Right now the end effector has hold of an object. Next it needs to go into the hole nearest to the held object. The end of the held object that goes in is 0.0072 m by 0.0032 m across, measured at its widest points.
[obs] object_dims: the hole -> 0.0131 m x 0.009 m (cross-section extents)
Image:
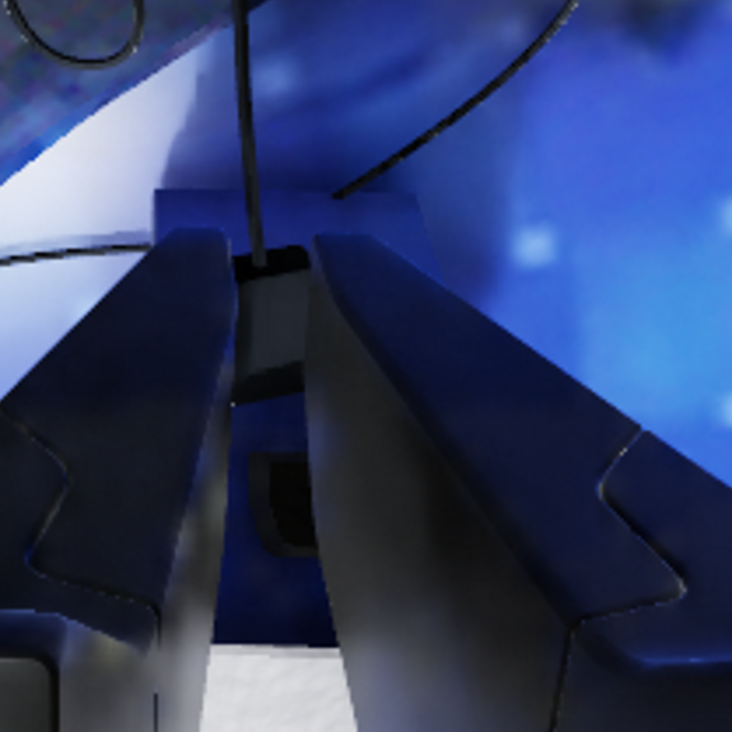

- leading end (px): (263, 389)
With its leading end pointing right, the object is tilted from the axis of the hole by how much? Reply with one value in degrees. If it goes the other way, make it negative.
0
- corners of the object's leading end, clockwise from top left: (211, 386), (296, 368), (316, 392), (228, 411)
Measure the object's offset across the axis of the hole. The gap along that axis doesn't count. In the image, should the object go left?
No
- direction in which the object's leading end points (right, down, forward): [-0.01, 0.88, 0.47]
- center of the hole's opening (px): (361, 504)
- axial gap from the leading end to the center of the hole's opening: 5.3 mm
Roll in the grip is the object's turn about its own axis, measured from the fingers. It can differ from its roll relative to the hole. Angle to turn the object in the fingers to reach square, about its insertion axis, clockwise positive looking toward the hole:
+22°
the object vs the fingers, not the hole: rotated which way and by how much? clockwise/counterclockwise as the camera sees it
counterclockwise, 22°
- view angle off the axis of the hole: 49°
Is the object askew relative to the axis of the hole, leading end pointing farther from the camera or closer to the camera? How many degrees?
1° closer
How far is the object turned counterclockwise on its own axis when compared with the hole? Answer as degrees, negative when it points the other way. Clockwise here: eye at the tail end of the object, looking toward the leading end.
21
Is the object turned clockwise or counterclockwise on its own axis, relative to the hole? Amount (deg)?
21° counterclockwise
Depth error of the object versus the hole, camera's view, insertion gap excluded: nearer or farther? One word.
farther
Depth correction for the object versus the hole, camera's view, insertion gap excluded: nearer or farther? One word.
nearer
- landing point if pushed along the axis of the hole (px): (259, 446)
